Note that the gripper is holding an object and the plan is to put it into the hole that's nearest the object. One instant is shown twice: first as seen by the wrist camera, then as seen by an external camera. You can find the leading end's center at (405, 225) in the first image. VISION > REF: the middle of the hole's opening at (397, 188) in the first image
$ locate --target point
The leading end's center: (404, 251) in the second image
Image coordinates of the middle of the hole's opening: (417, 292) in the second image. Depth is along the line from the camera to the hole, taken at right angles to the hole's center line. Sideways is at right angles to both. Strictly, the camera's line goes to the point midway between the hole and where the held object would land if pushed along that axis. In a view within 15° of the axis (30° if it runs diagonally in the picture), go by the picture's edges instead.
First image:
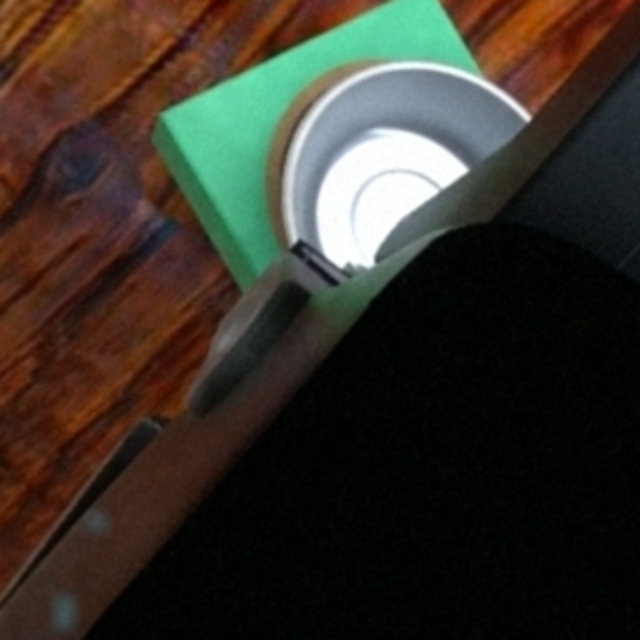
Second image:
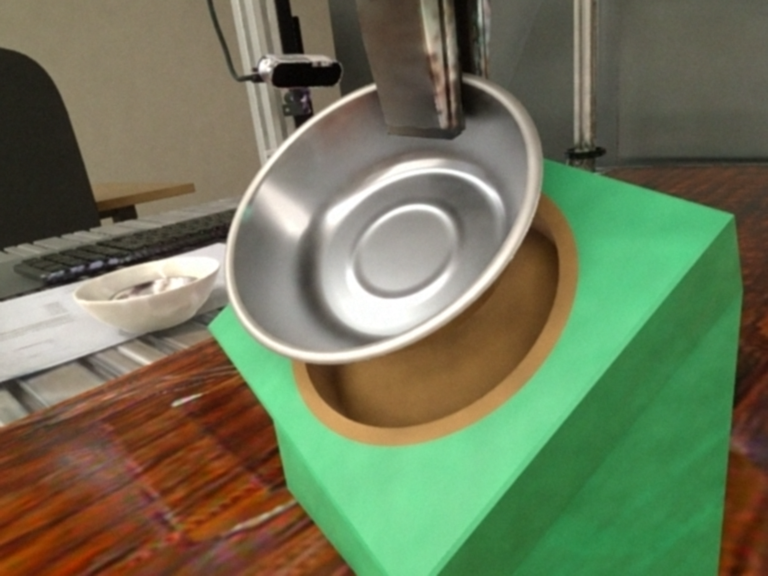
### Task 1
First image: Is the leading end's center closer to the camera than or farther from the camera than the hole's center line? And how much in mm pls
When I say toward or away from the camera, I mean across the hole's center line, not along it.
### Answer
4 mm closer
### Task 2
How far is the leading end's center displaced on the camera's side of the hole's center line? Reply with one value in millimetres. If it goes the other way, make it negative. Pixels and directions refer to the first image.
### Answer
4
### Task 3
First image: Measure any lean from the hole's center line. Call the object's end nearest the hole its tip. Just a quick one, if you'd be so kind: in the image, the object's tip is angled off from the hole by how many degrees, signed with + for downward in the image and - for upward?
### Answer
+7°
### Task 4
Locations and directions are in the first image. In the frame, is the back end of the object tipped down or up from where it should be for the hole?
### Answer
up
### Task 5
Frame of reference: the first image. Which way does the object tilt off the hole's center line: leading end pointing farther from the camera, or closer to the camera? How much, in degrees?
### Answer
1° farther
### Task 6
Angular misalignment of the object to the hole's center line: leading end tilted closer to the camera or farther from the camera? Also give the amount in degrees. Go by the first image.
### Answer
1° farther
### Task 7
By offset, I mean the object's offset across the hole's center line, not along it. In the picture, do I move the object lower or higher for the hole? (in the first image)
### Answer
Move it higher in the picture.
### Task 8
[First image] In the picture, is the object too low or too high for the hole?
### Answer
It's too low in the picture.
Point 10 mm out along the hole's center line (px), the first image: (415, 181)
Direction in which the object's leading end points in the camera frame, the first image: [-0.29, 0.32, 0.90]
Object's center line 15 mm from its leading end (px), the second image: (377, 216)
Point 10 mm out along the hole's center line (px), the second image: (397, 269)
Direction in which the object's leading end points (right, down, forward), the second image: [0.43, 0.48, 0.77]
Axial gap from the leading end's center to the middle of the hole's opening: 4 mm
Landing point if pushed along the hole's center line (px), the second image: (412, 260)
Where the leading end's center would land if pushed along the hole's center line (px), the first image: (398, 227)
